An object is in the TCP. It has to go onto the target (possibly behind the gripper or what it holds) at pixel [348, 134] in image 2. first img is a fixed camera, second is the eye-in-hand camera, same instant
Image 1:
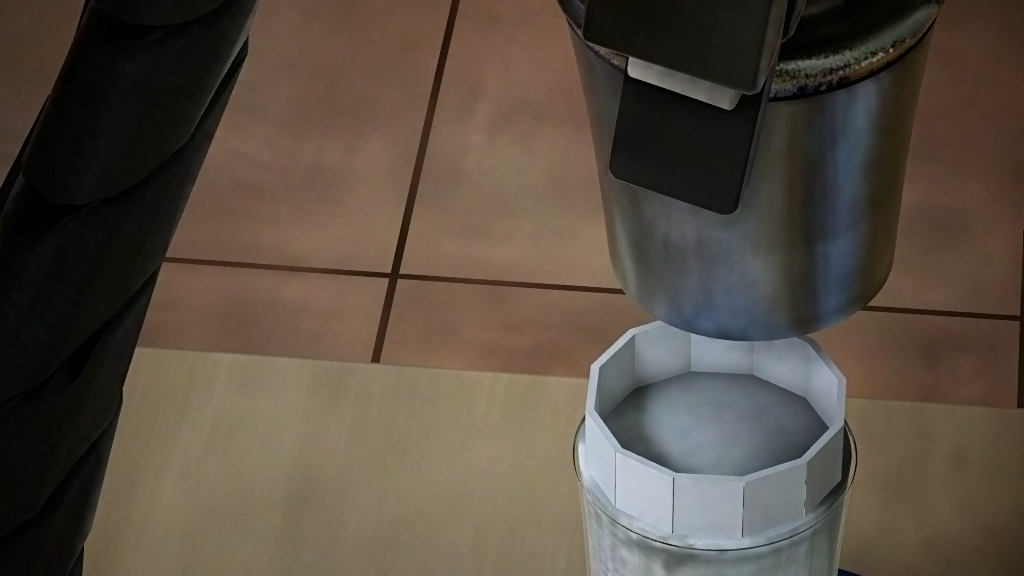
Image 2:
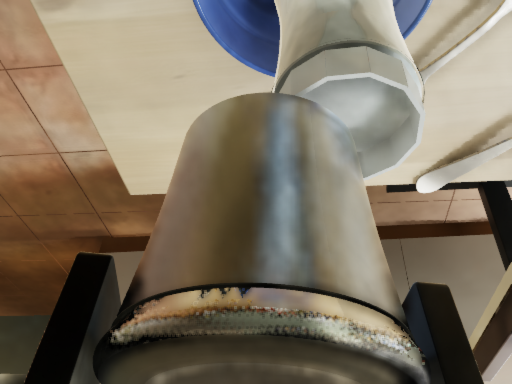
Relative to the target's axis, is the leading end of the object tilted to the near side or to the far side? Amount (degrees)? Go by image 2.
Near side, 2°

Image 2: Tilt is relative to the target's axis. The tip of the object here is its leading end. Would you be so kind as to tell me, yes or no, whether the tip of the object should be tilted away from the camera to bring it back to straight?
Yes
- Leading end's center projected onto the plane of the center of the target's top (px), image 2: [270, 129]
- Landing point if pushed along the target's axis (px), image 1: [749, 308]

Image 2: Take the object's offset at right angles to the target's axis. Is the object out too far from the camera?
No
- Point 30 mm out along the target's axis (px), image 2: [357, 214]
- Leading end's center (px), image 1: [751, 250]
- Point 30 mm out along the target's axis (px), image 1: [720, 254]
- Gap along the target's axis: 13 mm
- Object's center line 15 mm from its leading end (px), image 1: [751, 180]
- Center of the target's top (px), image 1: [716, 394]
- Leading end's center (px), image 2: [268, 159]
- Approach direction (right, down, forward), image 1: [0.01, 0.77, 0.63]

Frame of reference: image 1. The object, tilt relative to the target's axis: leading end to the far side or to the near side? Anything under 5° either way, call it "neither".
neither

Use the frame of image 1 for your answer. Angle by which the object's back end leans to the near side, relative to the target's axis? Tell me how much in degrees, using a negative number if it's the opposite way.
0
